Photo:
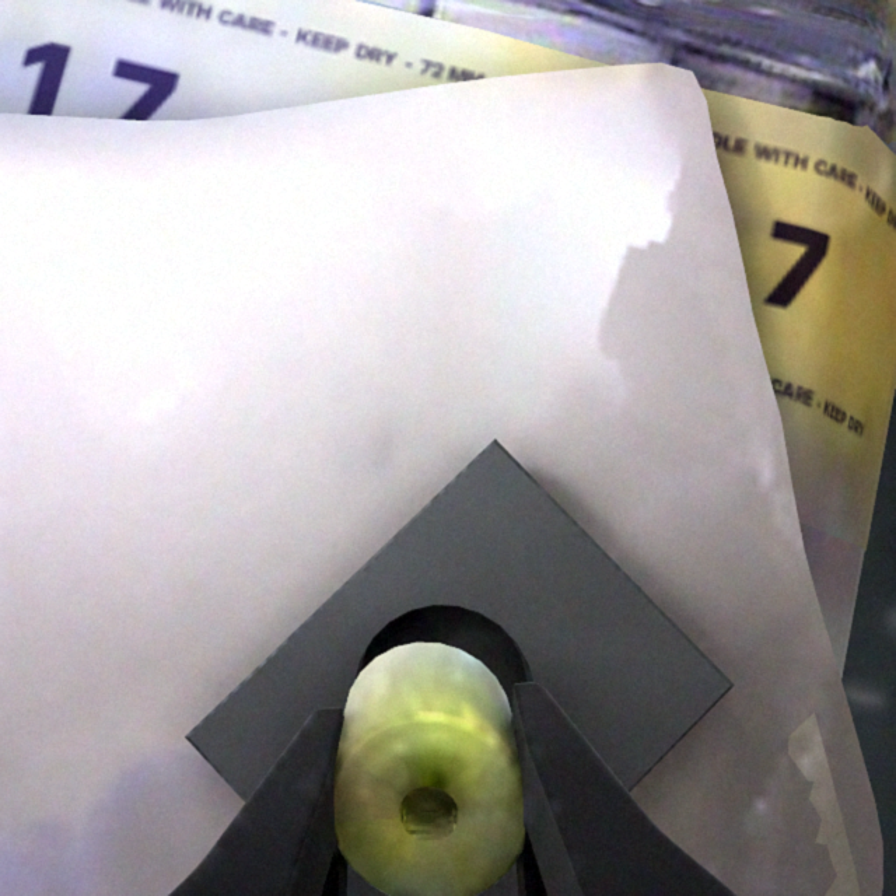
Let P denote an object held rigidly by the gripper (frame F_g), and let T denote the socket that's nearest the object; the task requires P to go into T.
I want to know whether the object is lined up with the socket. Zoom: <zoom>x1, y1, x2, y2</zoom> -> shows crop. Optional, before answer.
<zoom>200, 486, 610, 896</zoom>
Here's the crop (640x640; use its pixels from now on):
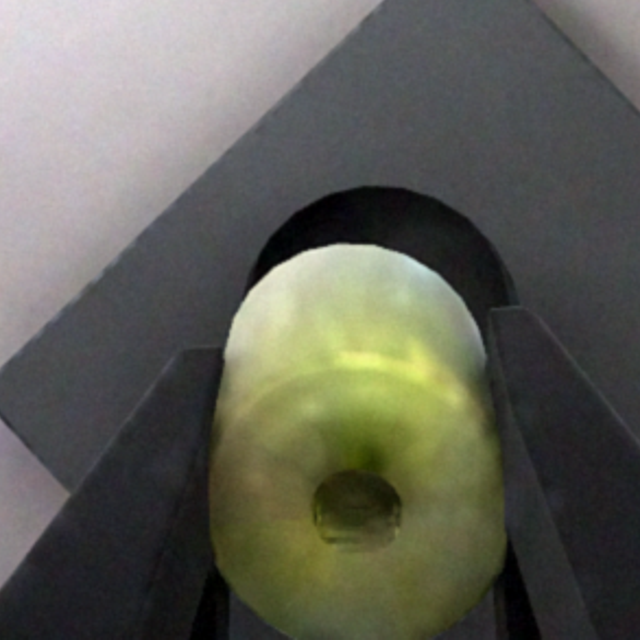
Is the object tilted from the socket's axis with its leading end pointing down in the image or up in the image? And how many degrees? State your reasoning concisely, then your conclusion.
Leading end at (356, 372)
20 mm back along its center line: (356, 497)
If it were straight, that would be at (357, 426)
The difference has a component of 73.2 px down in the image
At about 16.54 px/mm, that's 73.2 / 16.54 = 4.4 mm
Its tail end leans asin(4.4 / 20) = 13° that way, so its leading end points up in the image
So: up, 13 degrees
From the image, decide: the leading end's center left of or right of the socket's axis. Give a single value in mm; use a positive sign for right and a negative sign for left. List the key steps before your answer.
Leading end at (356, 372), socket at (382, 333)
Gap along the axis ≈ 23.1 mm
Pushed straight in, it lands at (356, 328)
Its miss has a component of 26.1 px left
Scale that way ≈ 11.14 px/mm
Offset = 26.1 / 11.14 = 2.3 mm
So: -2.3
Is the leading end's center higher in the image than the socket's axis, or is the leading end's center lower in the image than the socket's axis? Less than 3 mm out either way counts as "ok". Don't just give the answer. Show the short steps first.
Leading end at (356, 372), socket at (382, 333)
Gap along the axis ≈ 23.1 mm
Pushed straight in, it lands at (356, 328)
Its miss has a component of 4.4 px up in the image
Scale that way ≈ 11.37 px/mm
Offset = 4.4 / 11.37 = 0.4 mm
So: ok
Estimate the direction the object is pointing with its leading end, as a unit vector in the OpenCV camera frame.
[-0.02, -0.12, 0.99]
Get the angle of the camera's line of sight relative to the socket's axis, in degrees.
8 degrees
